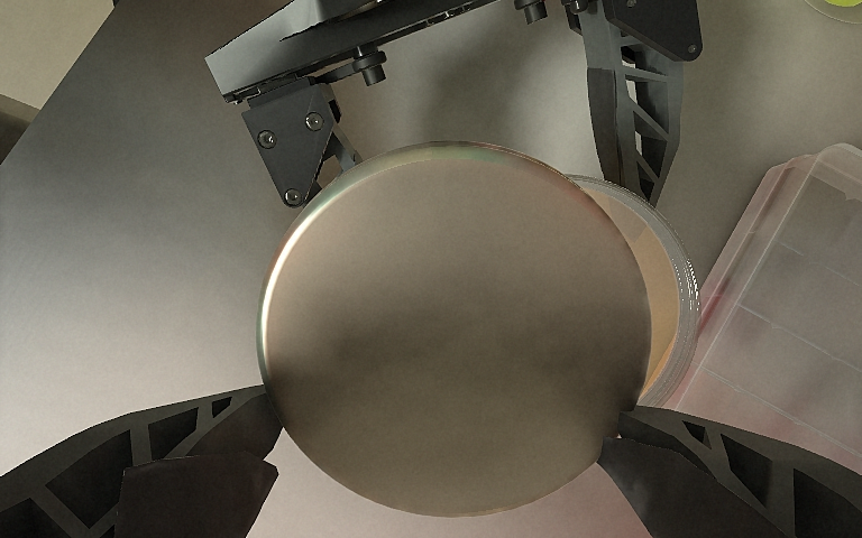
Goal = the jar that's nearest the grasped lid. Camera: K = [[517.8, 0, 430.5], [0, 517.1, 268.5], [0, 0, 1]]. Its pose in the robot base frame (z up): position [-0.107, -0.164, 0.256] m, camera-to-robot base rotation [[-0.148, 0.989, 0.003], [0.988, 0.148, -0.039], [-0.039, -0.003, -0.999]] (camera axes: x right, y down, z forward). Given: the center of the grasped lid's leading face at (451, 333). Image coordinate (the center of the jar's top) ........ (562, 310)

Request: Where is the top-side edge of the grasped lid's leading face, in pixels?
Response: (451, 140)

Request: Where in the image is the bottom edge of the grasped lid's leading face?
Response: (450, 496)

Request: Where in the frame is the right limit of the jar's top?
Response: (703, 311)

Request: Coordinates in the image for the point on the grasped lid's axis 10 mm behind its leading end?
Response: (451, 351)

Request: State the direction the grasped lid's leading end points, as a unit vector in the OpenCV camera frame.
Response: [0.03, -0.24, 0.97]

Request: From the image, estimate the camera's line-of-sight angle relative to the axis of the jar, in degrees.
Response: 13

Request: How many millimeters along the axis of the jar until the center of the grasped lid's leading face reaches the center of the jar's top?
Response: Hard to tell from nearly end-on: roughly 30 to 46 mm. A side view would help.

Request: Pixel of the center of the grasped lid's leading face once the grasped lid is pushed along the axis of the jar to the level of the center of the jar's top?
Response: (451, 317)

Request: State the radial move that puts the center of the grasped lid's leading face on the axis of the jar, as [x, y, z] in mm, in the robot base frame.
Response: [-7.0, 31.9, 0.0]

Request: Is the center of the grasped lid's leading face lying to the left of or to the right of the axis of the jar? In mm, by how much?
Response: 33 mm left

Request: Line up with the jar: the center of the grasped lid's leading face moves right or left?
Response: Right

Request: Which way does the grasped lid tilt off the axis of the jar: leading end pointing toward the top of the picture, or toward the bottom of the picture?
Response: Up

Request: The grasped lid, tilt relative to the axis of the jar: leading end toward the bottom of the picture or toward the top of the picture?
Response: Up

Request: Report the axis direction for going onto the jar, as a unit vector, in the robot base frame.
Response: [0.00, 0.00, -1.00]

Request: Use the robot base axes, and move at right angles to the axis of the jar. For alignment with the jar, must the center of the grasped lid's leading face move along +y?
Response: Yes

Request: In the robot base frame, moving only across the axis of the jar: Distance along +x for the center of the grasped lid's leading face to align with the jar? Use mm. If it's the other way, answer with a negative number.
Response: -7

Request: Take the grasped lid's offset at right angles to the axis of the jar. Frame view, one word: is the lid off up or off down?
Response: down

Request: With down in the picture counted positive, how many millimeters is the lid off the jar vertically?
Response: 2 mm

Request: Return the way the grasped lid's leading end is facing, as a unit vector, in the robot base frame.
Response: [-0.24, -0.05, -0.97]
